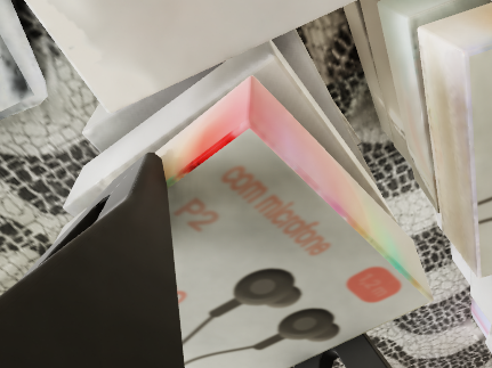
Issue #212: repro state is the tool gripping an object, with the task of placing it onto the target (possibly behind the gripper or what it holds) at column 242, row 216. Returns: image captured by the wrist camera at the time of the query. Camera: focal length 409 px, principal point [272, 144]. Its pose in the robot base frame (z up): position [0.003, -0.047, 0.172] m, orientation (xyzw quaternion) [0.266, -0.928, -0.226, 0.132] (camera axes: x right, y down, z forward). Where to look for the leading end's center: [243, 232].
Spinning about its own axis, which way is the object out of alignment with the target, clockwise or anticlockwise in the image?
It's out anticlockwise.
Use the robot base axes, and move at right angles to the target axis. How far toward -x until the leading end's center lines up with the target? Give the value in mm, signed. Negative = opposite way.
0
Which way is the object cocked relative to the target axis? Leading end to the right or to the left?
right
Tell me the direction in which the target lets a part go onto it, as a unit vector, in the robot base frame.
[0.00, 0.00, -1.00]
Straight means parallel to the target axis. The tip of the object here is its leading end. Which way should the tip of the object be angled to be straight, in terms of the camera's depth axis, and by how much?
Away from the camera, 5°
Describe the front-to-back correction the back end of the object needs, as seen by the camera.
Leaning toward the camera
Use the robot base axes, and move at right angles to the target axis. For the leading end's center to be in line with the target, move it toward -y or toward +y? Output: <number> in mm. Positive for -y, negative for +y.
0
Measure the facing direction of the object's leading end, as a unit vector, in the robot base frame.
[-0.04, -0.13, -0.99]
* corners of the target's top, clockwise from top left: [62, 209], [273, 55], [396, 223], [220, 326]
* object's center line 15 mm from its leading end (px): [241, 273]
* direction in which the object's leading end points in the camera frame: [-0.02, -0.56, 0.83]
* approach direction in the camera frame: [-0.13, -0.49, 0.86]
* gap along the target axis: 7 mm
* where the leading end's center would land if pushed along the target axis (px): [242, 217]
